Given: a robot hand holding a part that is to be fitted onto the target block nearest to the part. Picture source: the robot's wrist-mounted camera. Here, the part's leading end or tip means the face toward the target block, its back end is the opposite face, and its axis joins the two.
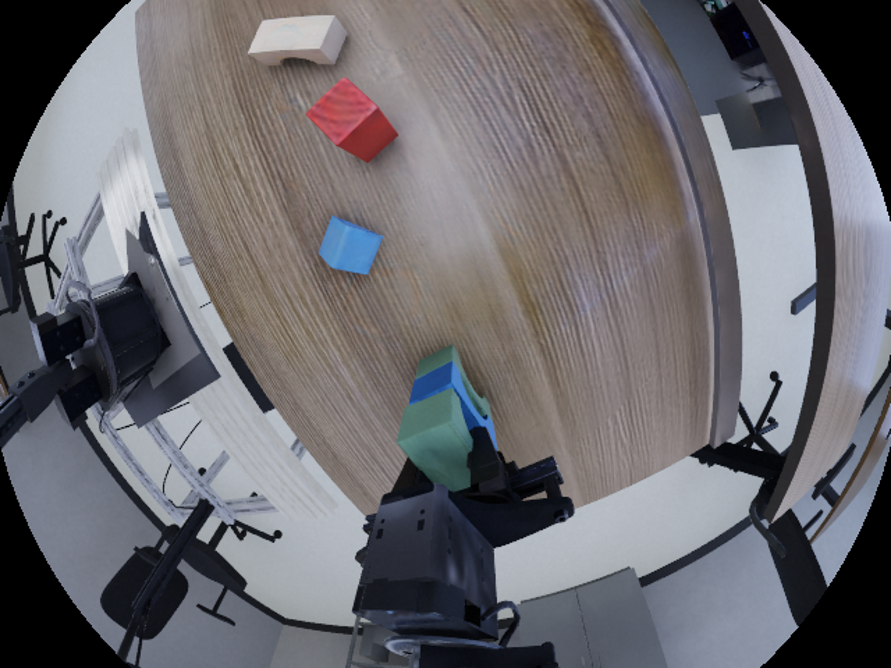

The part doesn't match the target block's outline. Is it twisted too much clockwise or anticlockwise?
clockwise

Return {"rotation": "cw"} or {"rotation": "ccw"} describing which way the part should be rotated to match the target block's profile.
{"rotation": "ccw"}

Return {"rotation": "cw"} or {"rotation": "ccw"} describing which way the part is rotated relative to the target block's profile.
{"rotation": "cw"}

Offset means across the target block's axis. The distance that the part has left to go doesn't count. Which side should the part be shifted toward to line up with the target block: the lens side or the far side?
the far side
